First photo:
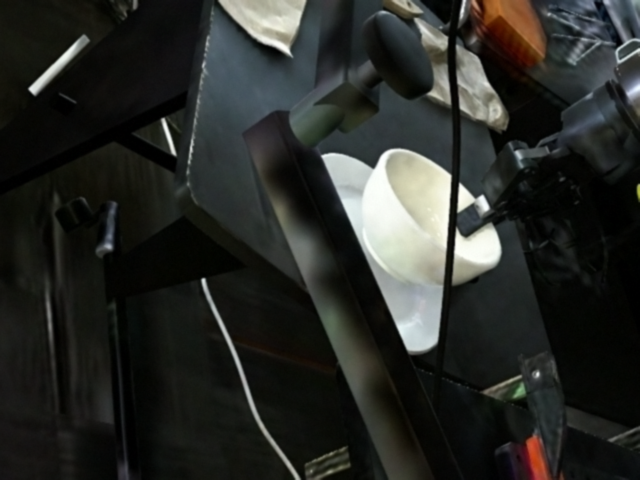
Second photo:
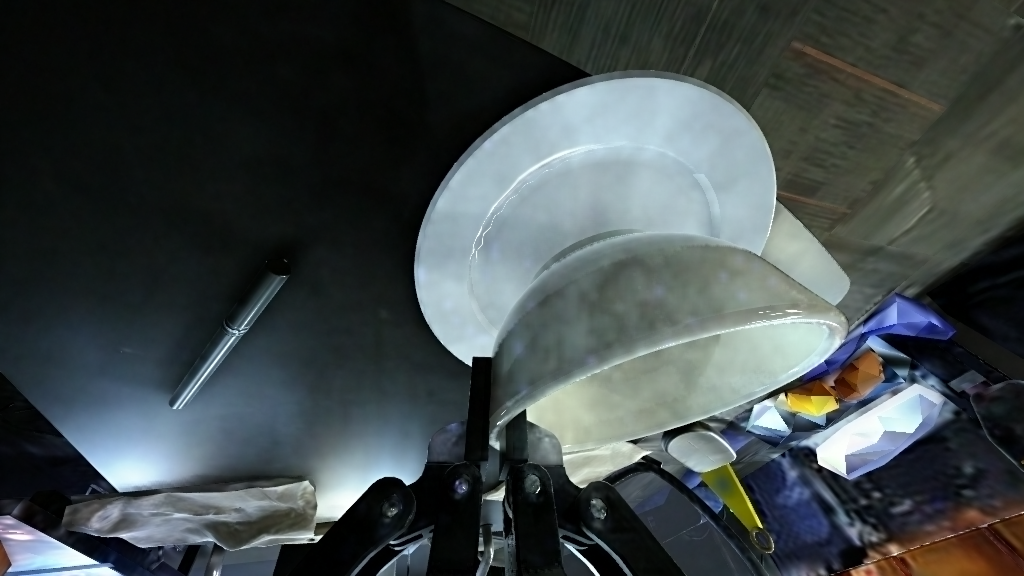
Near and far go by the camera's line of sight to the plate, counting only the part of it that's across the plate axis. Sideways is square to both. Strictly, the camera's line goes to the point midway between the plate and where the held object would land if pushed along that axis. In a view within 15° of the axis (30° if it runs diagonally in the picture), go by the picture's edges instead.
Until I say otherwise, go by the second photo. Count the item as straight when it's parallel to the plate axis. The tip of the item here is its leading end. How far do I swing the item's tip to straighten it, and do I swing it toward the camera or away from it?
13°, away from the camera
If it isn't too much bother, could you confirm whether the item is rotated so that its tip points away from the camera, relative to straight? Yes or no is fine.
No
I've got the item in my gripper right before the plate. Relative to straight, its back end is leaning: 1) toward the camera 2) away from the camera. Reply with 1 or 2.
2
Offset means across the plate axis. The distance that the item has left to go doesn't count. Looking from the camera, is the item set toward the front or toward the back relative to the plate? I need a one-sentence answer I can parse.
It is set toward the front.
